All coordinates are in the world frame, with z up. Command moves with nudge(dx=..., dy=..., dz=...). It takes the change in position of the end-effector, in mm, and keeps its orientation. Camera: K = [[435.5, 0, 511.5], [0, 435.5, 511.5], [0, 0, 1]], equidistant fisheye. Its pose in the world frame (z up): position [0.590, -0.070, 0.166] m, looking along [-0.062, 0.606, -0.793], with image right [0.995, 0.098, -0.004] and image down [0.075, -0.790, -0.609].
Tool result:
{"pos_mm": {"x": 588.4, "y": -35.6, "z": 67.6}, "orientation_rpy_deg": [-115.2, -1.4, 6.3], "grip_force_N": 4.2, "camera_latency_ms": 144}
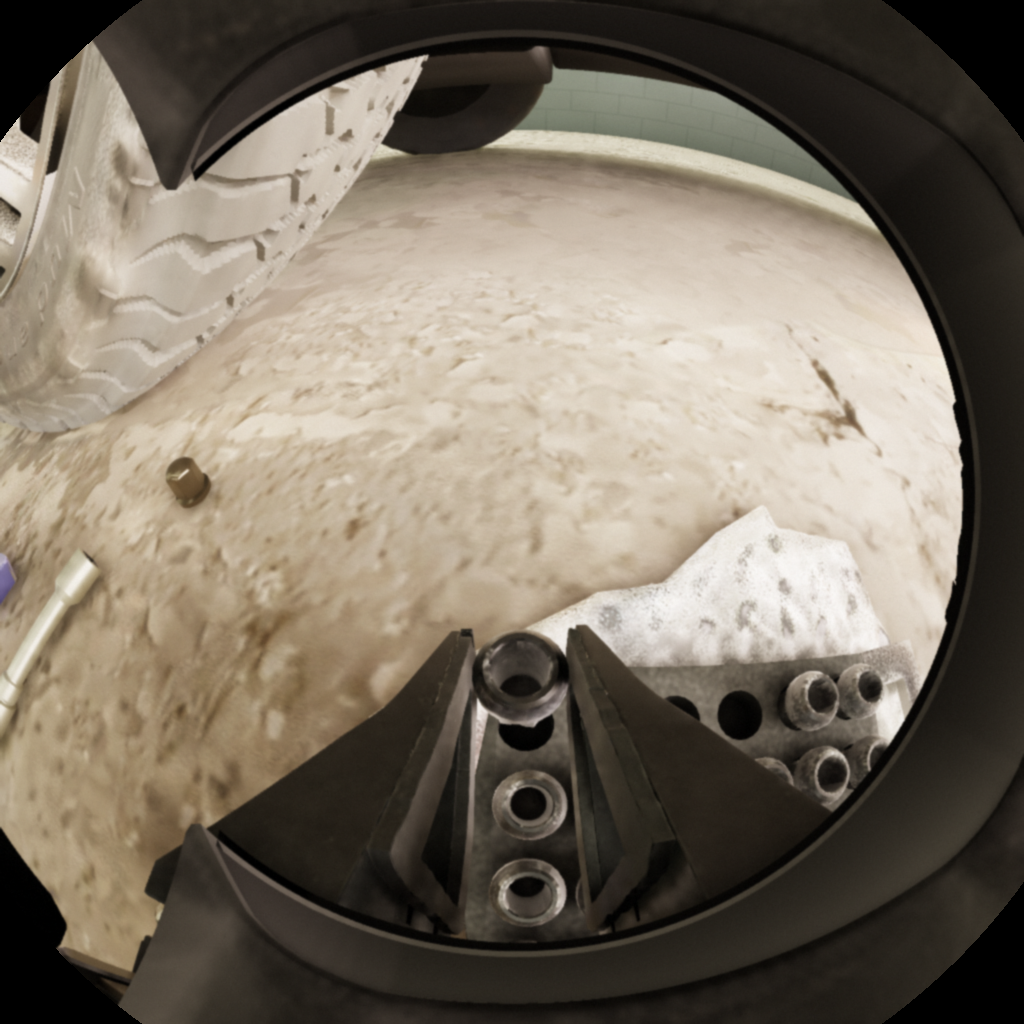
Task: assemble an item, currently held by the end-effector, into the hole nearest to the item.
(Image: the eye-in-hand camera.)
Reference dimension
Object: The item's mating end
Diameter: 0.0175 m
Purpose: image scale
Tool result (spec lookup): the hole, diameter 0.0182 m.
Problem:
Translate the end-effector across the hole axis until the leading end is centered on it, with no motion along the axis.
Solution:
nudge(dx=2.2, dy=-2.1, dz=0.0)
